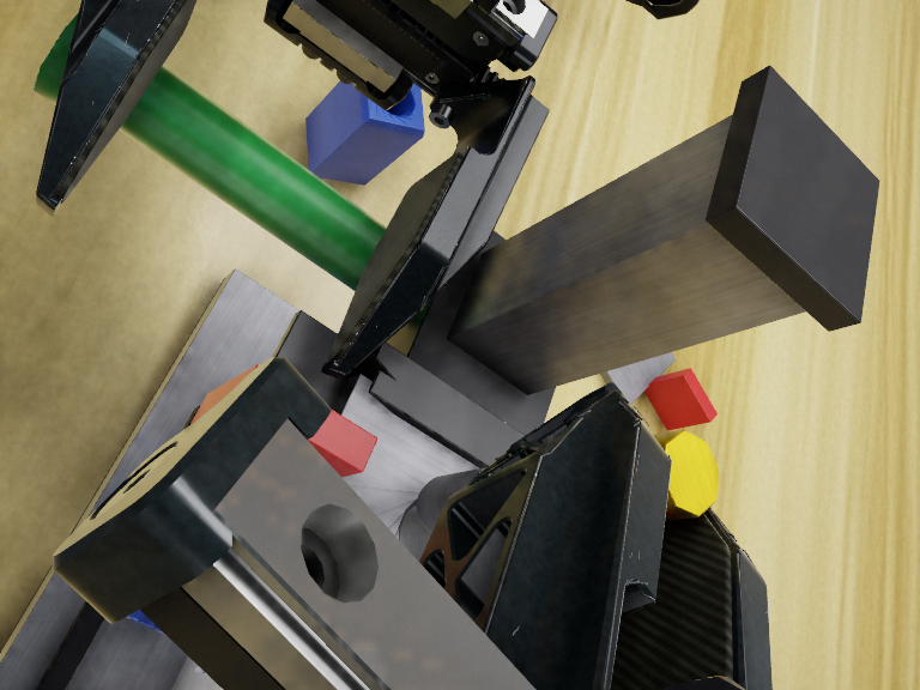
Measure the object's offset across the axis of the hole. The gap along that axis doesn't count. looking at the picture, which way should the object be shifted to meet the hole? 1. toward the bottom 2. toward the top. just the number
1

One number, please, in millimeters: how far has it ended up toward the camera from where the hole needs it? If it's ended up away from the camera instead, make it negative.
+1.3 mm

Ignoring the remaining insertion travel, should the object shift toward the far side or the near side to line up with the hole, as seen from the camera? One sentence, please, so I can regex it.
It should shift toward the far side.
